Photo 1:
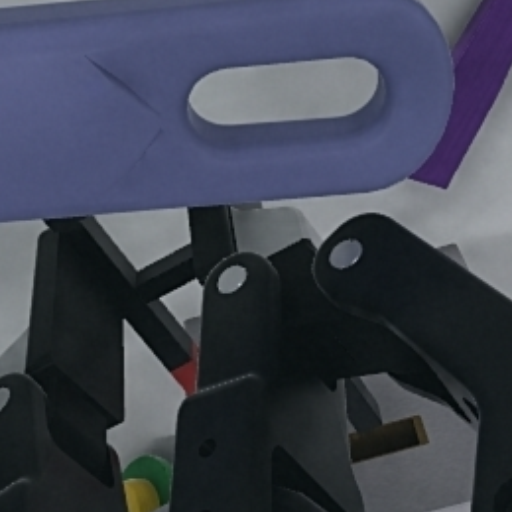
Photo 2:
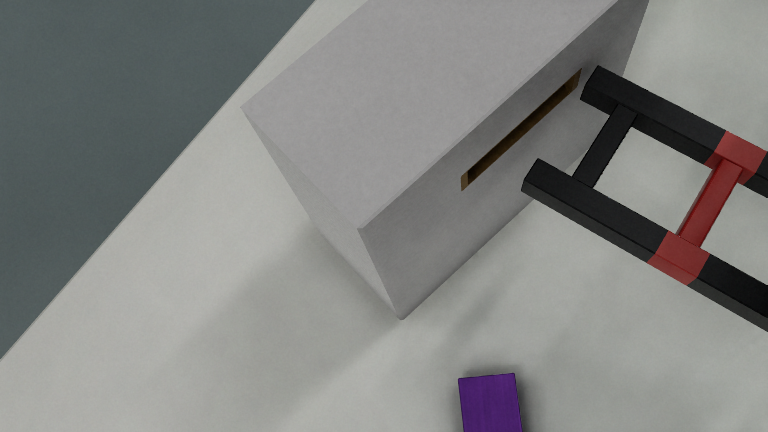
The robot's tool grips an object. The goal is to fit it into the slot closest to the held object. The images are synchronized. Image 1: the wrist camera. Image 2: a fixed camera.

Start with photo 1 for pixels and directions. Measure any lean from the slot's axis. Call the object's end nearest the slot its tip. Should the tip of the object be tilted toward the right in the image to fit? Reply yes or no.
no

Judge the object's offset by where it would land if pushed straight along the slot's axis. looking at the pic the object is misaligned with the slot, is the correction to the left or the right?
to the right

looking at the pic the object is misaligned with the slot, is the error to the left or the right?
to the left

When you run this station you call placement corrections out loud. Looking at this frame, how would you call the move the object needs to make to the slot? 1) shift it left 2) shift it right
2

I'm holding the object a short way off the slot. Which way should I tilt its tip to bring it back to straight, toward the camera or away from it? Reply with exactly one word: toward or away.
away

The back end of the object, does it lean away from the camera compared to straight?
Yes

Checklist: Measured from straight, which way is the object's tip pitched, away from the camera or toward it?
The tip is pitched 4° toward the camera.
